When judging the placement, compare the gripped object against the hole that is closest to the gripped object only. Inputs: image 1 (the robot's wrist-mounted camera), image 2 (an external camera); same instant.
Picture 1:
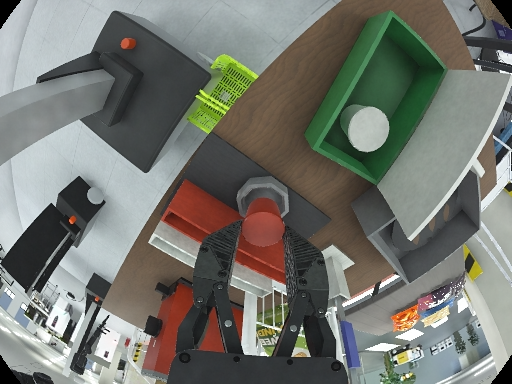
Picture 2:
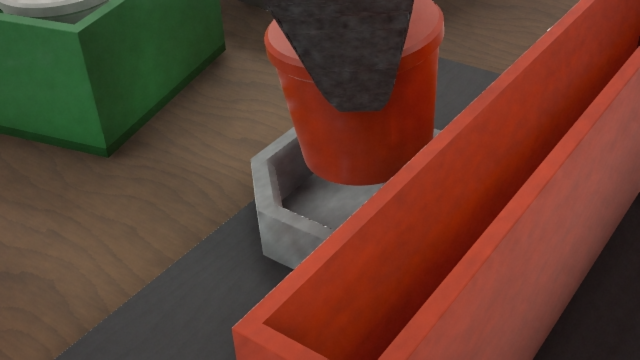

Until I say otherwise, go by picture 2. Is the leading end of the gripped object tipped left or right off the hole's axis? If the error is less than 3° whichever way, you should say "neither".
right
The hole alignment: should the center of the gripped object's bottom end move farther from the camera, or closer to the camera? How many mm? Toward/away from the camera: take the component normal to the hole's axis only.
0 mm
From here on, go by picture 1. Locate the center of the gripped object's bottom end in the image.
(263, 210)
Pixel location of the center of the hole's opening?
(263, 205)
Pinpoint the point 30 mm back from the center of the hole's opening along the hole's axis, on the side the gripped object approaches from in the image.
(262, 224)
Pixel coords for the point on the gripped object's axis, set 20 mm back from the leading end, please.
(263, 222)
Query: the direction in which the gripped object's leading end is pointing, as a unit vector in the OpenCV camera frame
[0.04, -0.47, 0.88]
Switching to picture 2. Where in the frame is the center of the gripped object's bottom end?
(367, 147)
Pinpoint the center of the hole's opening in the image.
(360, 169)
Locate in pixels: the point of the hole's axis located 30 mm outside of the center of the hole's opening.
(359, 63)
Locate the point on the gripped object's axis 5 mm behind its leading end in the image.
(365, 130)
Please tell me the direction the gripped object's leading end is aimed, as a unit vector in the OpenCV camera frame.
[0.14, 0.80, 0.59]
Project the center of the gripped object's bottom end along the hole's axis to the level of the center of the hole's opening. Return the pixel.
(367, 168)
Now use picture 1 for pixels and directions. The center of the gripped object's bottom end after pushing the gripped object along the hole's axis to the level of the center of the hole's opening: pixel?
(263, 206)
